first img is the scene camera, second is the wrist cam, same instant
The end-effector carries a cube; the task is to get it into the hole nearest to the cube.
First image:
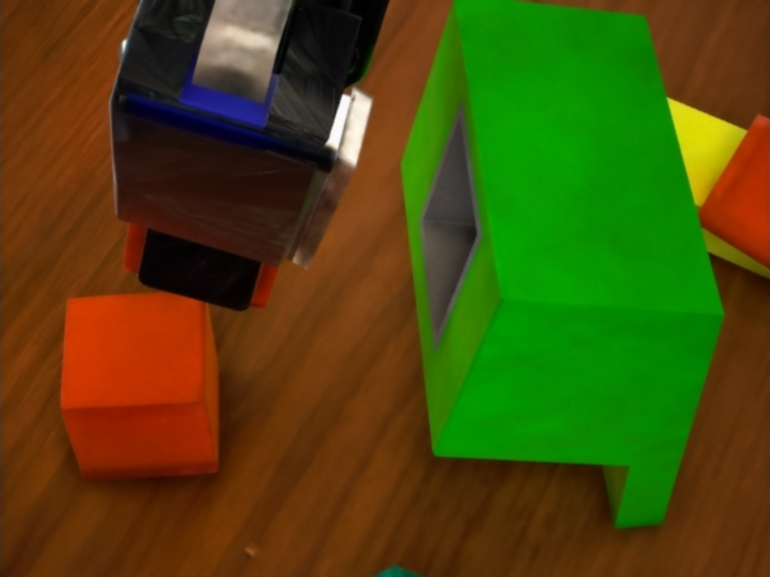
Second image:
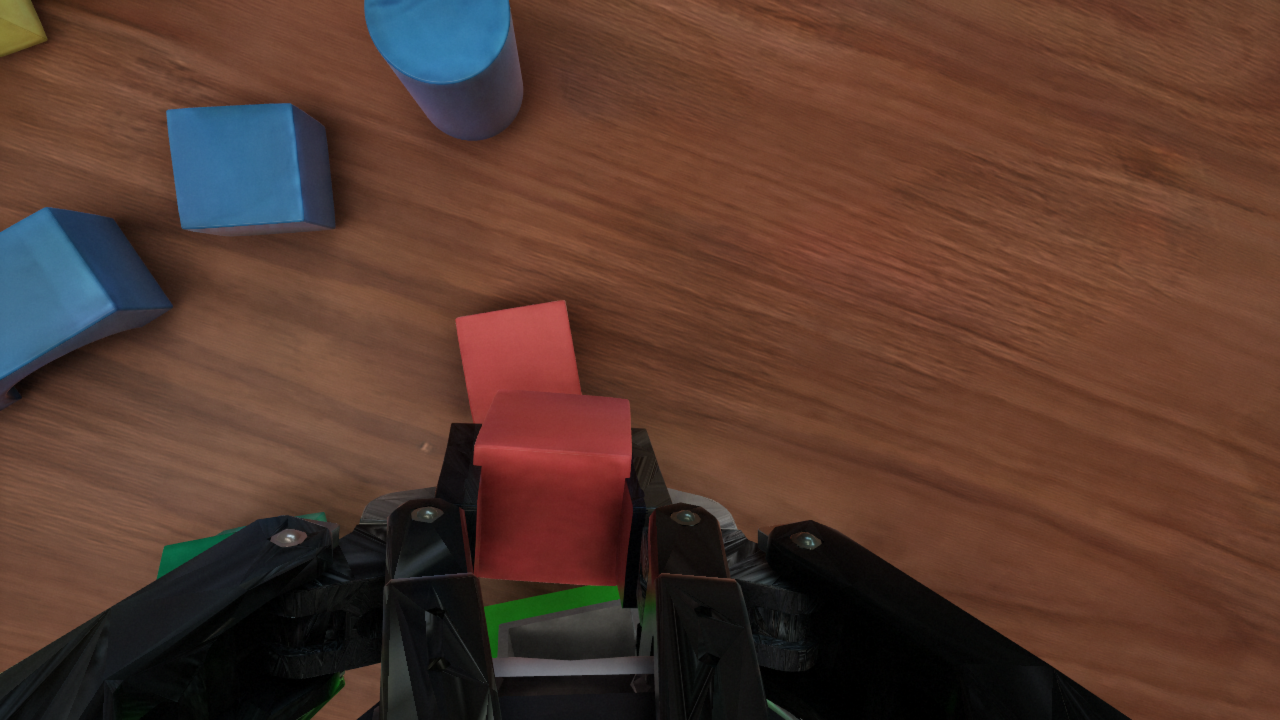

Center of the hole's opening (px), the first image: [448, 227]
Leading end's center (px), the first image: [293, 209]
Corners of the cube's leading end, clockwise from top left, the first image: [323, 103], [291, 226], [264, 312], [295, 194]
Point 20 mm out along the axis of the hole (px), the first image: [347, 219]
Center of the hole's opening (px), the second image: [573, 656]
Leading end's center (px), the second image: [550, 542]
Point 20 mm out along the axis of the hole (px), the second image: [558, 581]
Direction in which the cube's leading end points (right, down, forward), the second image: [-0.09, 0.95, 0.31]
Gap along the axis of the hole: 31 mm
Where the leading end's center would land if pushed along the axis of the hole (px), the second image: [573, 661]
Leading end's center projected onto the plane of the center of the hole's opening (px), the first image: [450, 222]

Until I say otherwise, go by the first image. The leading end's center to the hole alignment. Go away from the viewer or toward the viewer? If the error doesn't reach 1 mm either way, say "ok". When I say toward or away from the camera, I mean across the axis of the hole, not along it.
Away

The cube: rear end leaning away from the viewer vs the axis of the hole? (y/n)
Yes

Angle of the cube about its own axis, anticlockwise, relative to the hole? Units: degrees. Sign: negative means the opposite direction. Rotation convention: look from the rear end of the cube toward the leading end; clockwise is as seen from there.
-6.8

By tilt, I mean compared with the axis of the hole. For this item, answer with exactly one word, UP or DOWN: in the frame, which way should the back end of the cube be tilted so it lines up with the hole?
DOWN

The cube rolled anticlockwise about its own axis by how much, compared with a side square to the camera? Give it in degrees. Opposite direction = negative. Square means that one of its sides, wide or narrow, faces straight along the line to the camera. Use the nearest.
35.8
